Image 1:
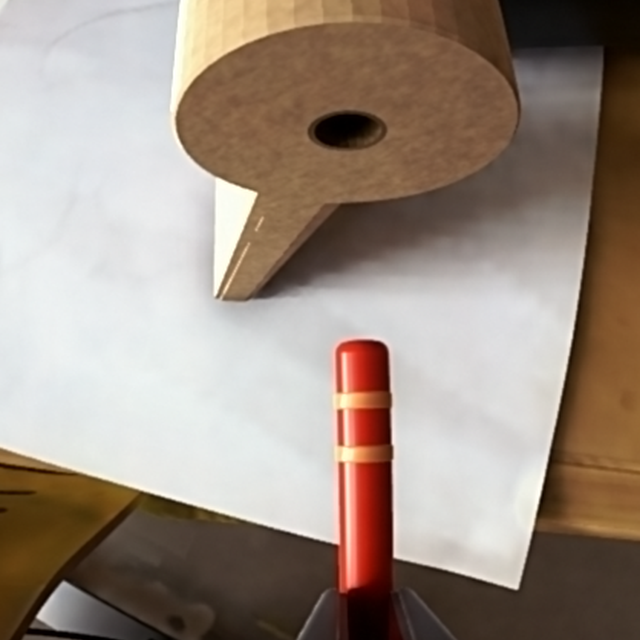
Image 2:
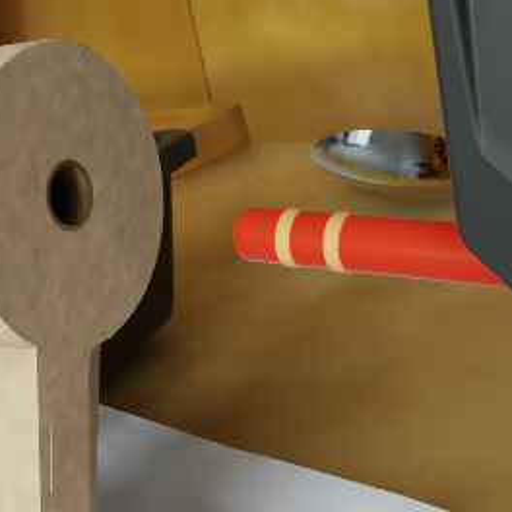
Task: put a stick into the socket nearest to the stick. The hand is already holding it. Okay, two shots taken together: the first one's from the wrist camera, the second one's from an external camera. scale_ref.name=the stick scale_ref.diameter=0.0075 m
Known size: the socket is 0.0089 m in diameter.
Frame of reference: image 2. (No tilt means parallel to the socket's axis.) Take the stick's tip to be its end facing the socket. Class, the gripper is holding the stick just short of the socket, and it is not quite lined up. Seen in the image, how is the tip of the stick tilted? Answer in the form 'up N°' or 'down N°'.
up 5°

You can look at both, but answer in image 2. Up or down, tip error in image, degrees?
Up 5°

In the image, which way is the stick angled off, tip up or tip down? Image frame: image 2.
Tip up

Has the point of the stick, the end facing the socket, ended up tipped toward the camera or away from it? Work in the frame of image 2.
Toward the camera

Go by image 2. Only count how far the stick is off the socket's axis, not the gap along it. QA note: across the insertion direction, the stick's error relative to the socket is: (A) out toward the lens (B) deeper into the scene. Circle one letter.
B

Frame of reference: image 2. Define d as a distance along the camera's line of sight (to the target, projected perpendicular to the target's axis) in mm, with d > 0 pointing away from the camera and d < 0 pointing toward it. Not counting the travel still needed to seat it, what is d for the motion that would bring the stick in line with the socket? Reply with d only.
-3

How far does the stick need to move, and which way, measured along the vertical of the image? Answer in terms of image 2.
6 mm toward the top

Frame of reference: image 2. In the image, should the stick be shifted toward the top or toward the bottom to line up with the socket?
Toward the top

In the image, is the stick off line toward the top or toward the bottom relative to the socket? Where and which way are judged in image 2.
Toward the bottom
